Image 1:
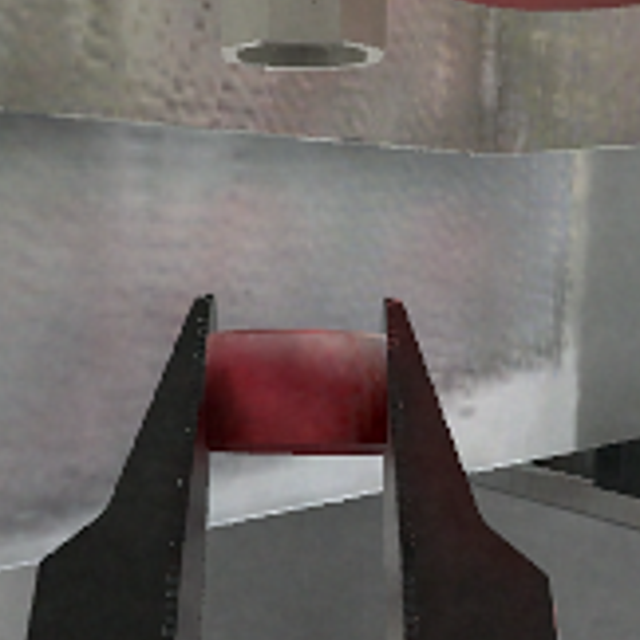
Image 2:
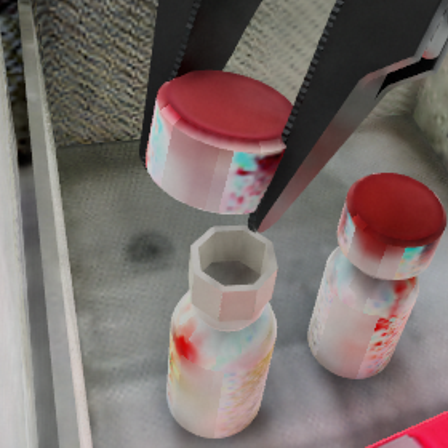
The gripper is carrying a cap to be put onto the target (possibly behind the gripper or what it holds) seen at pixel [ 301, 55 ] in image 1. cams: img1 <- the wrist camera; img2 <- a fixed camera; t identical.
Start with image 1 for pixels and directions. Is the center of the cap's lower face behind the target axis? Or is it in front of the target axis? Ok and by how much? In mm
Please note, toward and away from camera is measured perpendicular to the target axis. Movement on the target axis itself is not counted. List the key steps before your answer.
Image 1: leading end at (297, 338), target at (301, 55)
Image 2: leading end at (215, 171), target at (233, 256)
Let g be the gap along the axis, d the offset away from image 1's camera, and s the offset to the right in image 1
s ≈ 0.0 mm
In image 1 it looks 32.1 mm out along the axis: 0.98 g + 0.19 d = 32.1
In image 2 it looks 13.1 mm out along the axis: 0.64 g - 0.66 d - 0.39 s = 13.1
Solving: g = 30.8 mm, d = 10.0 mm
=> 10.0 mm behind

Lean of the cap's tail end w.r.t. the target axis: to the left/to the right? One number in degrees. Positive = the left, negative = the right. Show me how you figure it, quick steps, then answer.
Leading end at (297, 338)
10 mm back along its center line: (297, 425)
If it were straight, that would be at (296, 423)
The difference has a component of 0.5 px to the right
At about 8.71 px/mm, that's 0.5 / 8.71 = 0.1 mm
Its tail end leans asin(0.1 / 10) = 1° that way, so its leading end points to the left
=> -1

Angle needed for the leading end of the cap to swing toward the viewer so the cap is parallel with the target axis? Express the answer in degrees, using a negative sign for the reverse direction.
+12
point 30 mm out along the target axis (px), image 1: (297, 340)
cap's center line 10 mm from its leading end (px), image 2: (228, 119)
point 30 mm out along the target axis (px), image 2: (250, 145)
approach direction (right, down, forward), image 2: [-0.14, 0.73, 0.67]
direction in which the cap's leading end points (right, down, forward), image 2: [-0.26, 0.81, 0.52]
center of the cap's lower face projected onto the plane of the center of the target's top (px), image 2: (203, 287)
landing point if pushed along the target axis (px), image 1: (301, 72)
